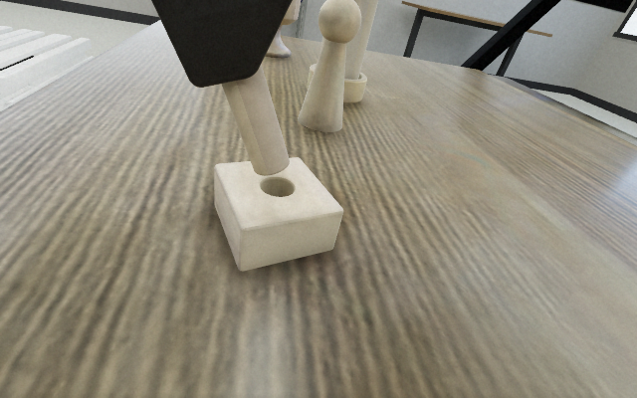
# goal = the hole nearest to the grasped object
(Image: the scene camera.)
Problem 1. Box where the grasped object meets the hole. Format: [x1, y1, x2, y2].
[90, 0, 370, 280]
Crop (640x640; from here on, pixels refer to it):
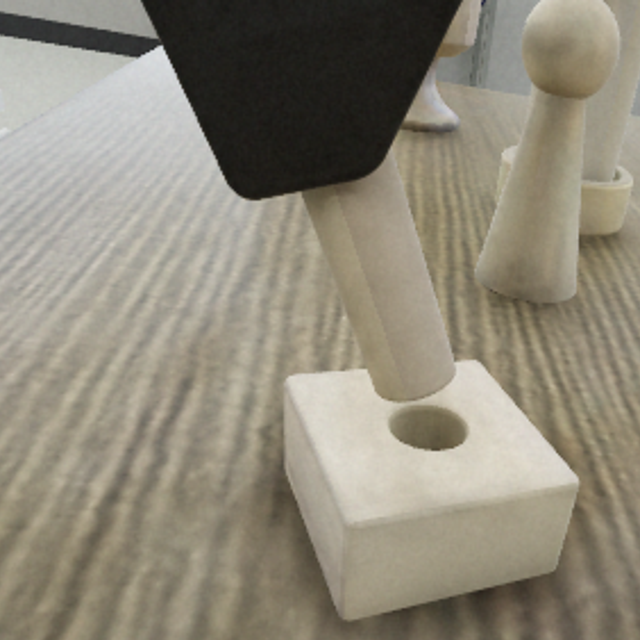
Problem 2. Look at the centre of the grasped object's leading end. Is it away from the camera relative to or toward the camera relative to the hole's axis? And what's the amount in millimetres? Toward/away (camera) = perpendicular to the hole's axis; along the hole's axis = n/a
Toward, 9.2 mm
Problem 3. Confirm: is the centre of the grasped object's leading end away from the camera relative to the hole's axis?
No
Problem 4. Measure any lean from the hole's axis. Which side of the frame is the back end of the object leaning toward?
Left
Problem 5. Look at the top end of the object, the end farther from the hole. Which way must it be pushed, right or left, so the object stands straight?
Right
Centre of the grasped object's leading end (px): [416, 382]
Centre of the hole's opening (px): [429, 424]
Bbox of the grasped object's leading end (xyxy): [376, 361, 457, 405]
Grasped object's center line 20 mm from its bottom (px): [355, 190]
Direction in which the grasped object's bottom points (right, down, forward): [0.20, 0.80, 0.56]
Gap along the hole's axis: 11.1 mm
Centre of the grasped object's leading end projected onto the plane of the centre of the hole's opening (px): [407, 466]
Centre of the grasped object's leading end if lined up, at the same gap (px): [439, 345]
